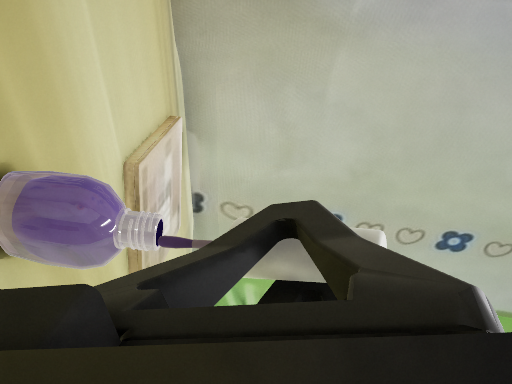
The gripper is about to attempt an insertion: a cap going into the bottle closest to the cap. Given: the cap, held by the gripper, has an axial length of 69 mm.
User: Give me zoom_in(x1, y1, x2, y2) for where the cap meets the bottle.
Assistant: zoom_in(120, 190, 220, 290)
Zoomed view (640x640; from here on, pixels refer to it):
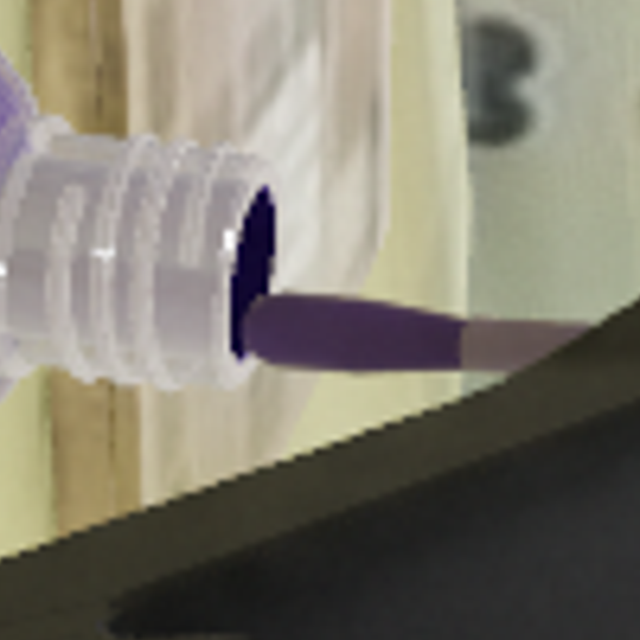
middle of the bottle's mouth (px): (254, 273)
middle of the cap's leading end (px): (258, 328)
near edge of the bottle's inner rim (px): (232, 270)
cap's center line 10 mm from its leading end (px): (430, 341)
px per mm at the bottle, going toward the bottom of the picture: 19.6
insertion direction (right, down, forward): [-0.99, -0.12, 0.05]
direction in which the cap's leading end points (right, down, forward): [-0.91, -0.02, 0.41]
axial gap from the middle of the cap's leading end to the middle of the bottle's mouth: 2.0 mm
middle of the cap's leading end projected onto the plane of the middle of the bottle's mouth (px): (218, 323)
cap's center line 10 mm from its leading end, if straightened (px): (457, 353)

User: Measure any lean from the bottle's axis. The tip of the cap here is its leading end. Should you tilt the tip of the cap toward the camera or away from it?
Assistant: toward

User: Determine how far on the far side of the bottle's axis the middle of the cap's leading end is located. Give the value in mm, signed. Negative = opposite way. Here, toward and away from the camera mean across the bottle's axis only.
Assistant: -5.6

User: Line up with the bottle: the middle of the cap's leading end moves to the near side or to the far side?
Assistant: far side
